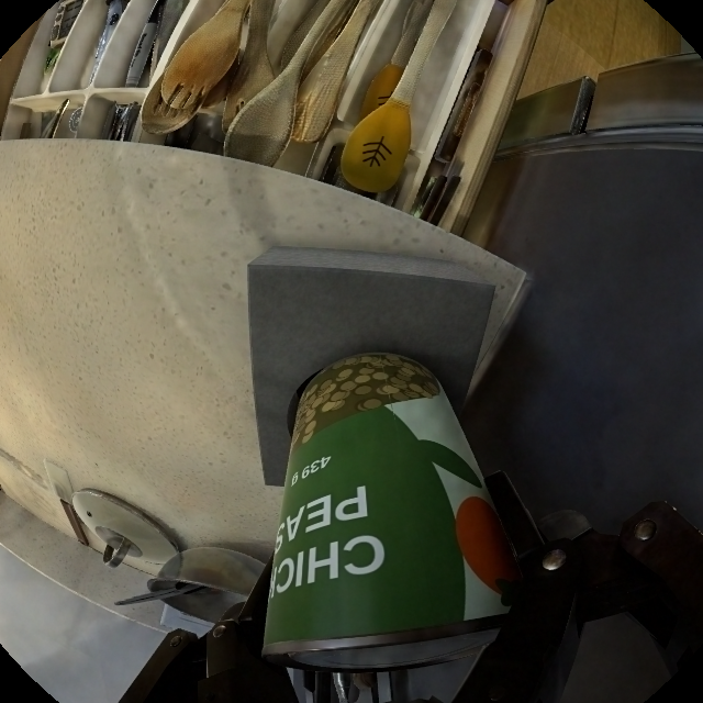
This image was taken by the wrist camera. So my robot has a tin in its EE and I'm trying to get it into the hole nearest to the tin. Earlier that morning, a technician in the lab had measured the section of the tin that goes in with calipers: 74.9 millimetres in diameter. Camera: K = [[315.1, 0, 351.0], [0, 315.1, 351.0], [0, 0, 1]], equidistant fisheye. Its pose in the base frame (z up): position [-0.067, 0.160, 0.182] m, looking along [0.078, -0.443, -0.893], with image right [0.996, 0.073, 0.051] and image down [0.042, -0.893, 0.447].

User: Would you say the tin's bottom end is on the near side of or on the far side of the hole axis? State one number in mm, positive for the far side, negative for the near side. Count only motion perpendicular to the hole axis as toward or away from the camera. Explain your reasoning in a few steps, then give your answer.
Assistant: Leading end at (372, 418), hole at (361, 424)
Gap along the axis ≈ 2.6 mm
Pushed straight in, it lands at (372, 415)
Its miss has a component of 7.4 px to the near side
Scale that way ≈ 1.51 px/mm
Offset = 7.4 / 1.51 = 4.9 mm
Final answer: -4.9
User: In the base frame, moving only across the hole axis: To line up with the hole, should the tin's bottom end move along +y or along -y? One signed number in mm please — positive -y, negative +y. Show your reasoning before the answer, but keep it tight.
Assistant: Move right ≈ -6.3 mm, along [0.98, 0.21, 0.00]
Move to the far side ≈ 4.9 mm, along [0.21, -0.98, 0.00]
y: -6.3 × 0.21 + 4.9 × -0.98 = -6.1 mm
Final answer: 6.1
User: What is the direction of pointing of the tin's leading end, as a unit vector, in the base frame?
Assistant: [0.02, 0.01, -1.00]
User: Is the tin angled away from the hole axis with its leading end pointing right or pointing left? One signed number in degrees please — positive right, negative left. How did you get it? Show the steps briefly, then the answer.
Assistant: Leading end at (372, 418)
50 mm back along its center line: (383, 499)
If it were straight, that would be at (386, 498)
The difference has a component of 3.1 px left
At about 2.65 px/mm, that's 3.1 / 2.65 = 1.2 mm
Its rear end leans asin(1.2 / 50) = 1° that way, so its leading end points right
Final answer: 1
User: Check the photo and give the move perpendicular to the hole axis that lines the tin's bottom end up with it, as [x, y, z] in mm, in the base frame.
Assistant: [-5.2, -6.1, 0.0]
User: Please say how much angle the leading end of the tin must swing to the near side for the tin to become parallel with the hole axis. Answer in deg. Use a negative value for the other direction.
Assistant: 0
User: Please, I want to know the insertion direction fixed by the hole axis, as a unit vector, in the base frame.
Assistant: [0.00, 0.00, -1.00]
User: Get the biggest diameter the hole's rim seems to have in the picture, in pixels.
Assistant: 147
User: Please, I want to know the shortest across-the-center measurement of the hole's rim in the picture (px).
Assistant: 113
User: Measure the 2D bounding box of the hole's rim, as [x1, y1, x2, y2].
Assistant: [286, 358, 433, 472]
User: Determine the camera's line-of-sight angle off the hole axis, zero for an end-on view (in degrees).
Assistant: 40
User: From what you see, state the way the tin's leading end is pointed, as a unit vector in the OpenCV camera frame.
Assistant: [-0.03, -0.46, 0.89]
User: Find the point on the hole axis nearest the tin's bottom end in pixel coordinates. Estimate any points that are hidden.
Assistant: (361, 427)
